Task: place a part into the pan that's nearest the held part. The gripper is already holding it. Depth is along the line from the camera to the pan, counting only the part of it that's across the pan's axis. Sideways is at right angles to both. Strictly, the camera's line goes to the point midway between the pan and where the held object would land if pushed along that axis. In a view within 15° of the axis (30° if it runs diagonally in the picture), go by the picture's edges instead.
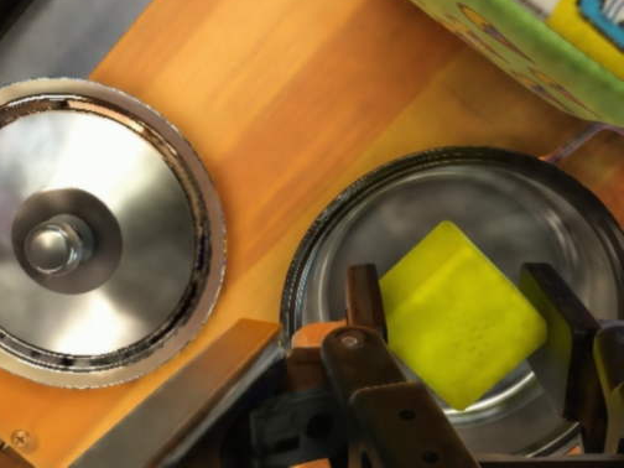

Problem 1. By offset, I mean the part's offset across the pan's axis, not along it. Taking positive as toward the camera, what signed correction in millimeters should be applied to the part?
-13.8 mm

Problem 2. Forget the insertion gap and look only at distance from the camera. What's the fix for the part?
Move it away from the camera.

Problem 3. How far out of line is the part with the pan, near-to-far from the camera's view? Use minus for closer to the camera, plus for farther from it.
-13.8 mm
